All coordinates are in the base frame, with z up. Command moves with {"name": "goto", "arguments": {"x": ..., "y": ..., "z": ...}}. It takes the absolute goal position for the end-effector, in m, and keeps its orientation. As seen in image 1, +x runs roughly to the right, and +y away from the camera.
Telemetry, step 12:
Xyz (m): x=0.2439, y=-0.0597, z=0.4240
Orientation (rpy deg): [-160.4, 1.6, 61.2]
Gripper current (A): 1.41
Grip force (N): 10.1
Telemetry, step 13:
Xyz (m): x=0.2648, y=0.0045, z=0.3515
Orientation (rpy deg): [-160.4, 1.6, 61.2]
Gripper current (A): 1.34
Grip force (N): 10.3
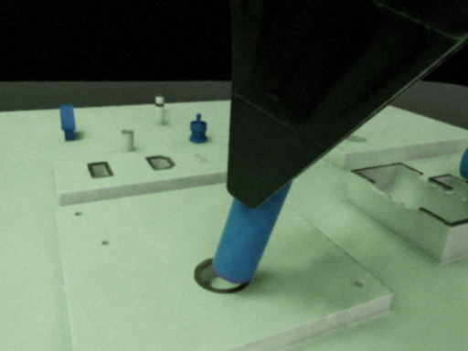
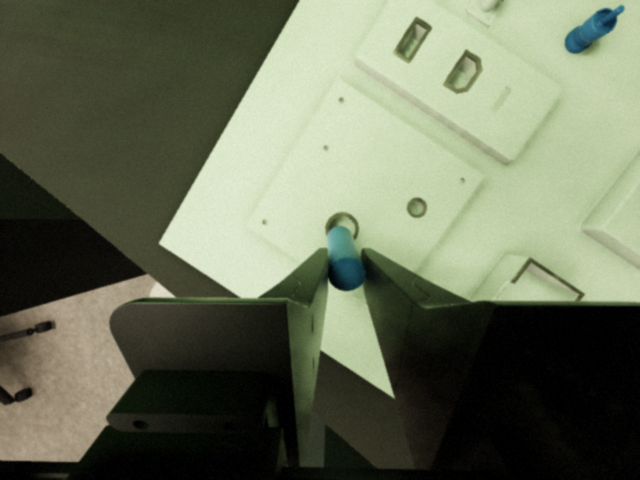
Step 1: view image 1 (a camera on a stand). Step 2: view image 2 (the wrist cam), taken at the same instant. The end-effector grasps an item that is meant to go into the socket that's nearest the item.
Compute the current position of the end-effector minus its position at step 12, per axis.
x=0.0209, y=0.0642, z=-0.0725
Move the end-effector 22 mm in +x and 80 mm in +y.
{"name": "goto", "arguments": {"x": 0.2868, "y": 0.0845, "z": 0.3515}}
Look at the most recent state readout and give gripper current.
1.34 A
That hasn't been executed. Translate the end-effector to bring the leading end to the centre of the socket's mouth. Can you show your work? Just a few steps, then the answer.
Now at x=0.2648, y=0.0045, z=0.3515
Move by x=-0.0037, y=0.0040, z=-0.0061
x: 0.2648 - 0.0037 = 0.2611
y: 0.0045 + 0.0040 = 0.0085
z: 0.3515 - 0.0061 = 0.3454
=> {"name": "goto", "arguments": {"x": 0.2611, "y": 0.0085, "z": 0.3454}}
